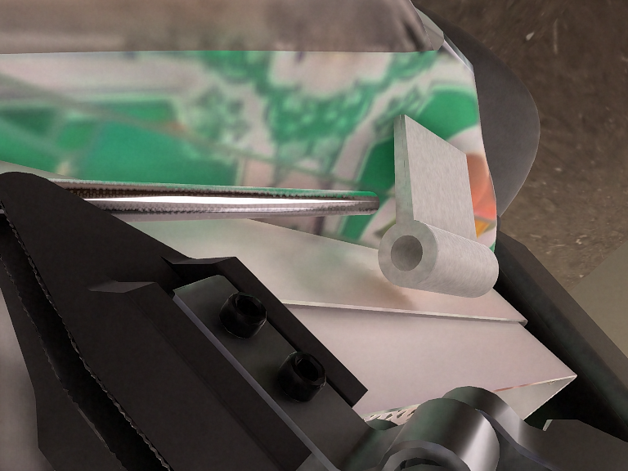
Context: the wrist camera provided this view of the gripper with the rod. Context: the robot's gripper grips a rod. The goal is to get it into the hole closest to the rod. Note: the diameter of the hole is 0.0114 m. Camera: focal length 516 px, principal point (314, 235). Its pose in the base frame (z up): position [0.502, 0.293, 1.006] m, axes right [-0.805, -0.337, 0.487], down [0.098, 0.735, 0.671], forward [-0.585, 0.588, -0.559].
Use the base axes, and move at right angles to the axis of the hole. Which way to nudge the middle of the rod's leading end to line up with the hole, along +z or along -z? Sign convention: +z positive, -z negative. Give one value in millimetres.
20.4

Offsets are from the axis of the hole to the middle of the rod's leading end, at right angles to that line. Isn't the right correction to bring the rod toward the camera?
Yes

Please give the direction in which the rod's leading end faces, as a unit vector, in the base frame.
[-0.95, 0.25, -0.20]

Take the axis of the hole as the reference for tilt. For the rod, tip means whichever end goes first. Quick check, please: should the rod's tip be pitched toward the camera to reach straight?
Yes

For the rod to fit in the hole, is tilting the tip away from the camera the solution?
No

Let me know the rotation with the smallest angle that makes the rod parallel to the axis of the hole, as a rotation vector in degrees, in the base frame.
[4, 11, -5]

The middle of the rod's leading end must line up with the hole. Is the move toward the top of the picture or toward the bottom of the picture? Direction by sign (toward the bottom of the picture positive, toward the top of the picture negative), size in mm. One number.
11.7

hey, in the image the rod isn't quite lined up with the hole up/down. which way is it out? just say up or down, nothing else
up

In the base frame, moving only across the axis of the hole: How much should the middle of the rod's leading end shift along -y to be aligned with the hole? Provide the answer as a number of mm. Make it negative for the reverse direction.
-2.5

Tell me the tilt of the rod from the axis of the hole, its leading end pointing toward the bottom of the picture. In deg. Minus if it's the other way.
-10

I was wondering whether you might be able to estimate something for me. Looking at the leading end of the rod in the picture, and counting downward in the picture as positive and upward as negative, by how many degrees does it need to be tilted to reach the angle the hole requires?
+10°

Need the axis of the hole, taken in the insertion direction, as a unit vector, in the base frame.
[-0.94, 0.34, 0.00]
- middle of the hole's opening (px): (406, 253)
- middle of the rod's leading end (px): (369, 203)
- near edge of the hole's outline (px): (421, 258)
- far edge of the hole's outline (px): (391, 247)
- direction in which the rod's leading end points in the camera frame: [0.58, -0.05, 0.81]
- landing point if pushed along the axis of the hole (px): (375, 205)
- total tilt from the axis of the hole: 13°
